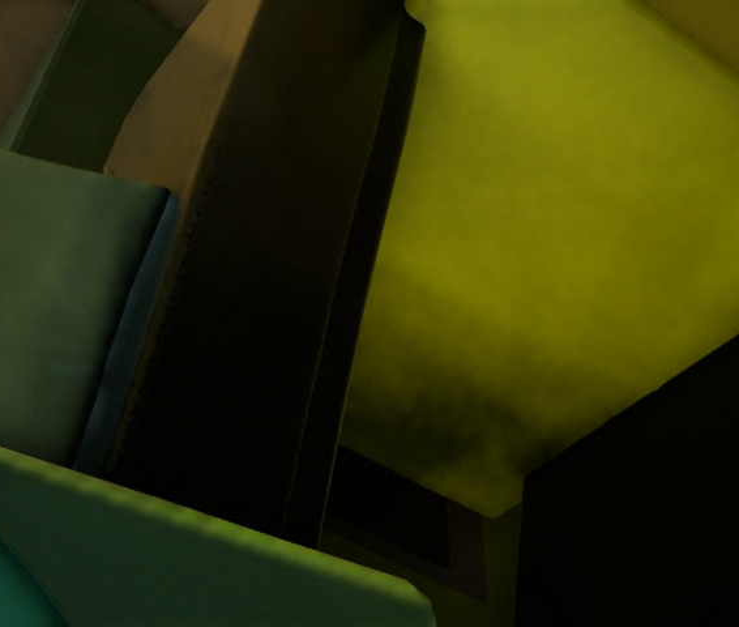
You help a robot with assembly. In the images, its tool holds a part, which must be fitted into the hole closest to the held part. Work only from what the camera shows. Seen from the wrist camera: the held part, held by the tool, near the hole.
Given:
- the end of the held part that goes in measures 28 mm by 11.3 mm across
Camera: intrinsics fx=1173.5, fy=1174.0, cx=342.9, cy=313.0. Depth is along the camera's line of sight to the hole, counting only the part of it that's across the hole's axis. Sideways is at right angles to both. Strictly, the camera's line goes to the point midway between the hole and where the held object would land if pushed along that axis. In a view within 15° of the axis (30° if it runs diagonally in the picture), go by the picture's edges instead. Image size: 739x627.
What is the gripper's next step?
Swing the part's tail end 3 degrees to the left and 3 degrees away from the viewer, pivoting on its leading end. Then push it straight in.
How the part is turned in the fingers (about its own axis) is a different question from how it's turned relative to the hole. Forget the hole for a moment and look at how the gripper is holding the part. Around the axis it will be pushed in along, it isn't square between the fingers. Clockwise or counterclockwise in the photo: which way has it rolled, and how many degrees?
counterclockwise, 3 degrees
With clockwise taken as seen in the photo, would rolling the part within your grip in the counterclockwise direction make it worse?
Yes
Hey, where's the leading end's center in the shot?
(323,370)
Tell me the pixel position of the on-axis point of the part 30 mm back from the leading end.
(678,49)
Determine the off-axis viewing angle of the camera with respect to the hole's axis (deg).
51 degrees
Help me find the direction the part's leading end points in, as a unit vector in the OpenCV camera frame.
[-0.59, 0.55, 0.59]
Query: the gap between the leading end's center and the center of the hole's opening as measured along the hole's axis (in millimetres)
5.4 mm
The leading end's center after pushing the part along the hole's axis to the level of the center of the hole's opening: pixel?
(277,417)
